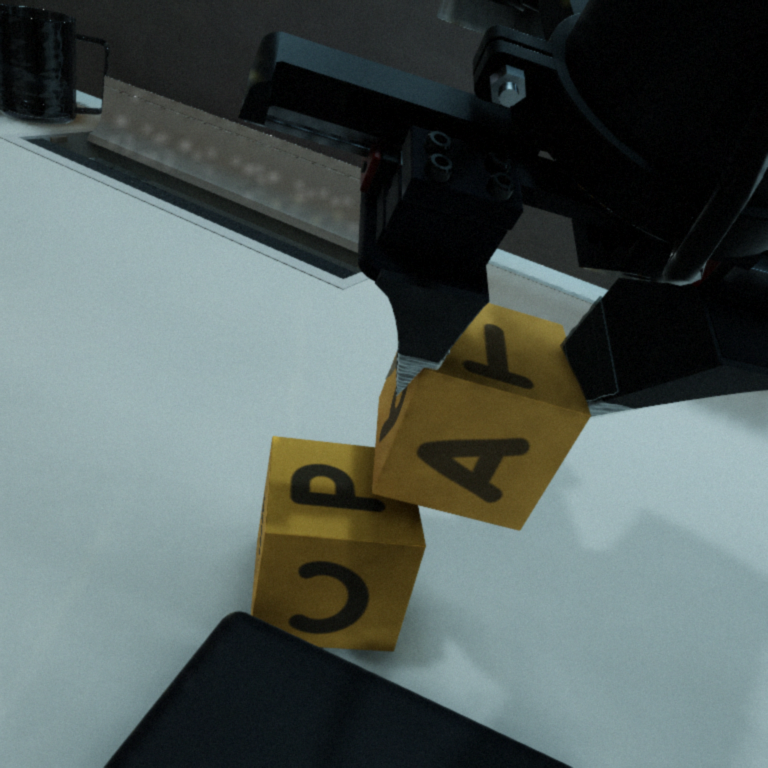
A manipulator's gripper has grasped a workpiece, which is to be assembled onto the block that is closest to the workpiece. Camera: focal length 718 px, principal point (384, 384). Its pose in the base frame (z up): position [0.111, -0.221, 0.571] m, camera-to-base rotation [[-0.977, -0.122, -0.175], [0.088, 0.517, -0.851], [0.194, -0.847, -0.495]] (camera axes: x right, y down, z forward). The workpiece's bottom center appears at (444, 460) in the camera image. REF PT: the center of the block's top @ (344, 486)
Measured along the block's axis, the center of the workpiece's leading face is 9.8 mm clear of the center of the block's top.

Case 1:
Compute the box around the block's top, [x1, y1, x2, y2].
[264, 434, 427, 546]
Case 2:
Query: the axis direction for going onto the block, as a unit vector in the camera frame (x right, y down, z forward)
[-0.19, 0.85, 0.49]
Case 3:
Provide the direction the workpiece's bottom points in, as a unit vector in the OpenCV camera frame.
[-0.30, 0.77, 0.57]
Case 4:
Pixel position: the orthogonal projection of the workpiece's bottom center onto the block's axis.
(349, 463)
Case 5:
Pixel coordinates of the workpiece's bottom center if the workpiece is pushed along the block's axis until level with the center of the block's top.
(437, 482)
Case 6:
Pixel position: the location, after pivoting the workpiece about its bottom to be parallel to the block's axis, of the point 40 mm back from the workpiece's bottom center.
(474, 358)
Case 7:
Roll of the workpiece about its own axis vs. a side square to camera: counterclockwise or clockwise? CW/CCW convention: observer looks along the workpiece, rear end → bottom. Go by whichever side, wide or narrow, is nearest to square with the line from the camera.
Counterclockwise
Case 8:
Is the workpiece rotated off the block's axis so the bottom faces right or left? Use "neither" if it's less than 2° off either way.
Left
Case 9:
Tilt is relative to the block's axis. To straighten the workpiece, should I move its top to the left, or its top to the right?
Top to the left
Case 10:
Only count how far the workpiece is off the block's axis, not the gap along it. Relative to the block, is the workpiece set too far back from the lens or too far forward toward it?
Too far back from the lens, 15.2 mm.
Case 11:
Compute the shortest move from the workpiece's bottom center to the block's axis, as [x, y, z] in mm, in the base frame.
[33.2, 7.0, 0.0]
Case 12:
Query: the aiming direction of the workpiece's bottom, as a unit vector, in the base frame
[0.10, -0.11, -0.99]
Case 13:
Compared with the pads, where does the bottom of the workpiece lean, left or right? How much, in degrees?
Right, 0.7°
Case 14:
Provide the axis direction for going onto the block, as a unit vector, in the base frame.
[0.00, 0.00, -1.00]
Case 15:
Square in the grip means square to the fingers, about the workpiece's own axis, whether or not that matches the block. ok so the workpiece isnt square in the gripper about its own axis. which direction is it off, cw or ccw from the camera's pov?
cw
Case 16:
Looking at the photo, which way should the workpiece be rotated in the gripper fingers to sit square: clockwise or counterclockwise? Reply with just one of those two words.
counterclockwise
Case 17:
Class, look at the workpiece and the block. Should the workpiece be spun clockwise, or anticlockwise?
anticlockwise
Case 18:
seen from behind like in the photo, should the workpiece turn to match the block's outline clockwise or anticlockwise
anticlockwise
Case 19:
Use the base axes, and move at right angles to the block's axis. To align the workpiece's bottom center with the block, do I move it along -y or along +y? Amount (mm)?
+y, 7.0 mm
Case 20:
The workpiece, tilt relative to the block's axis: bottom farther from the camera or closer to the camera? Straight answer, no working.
Farther
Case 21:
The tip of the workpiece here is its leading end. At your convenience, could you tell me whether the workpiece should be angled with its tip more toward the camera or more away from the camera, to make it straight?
Toward
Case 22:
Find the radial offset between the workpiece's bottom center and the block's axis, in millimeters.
33.9 mm
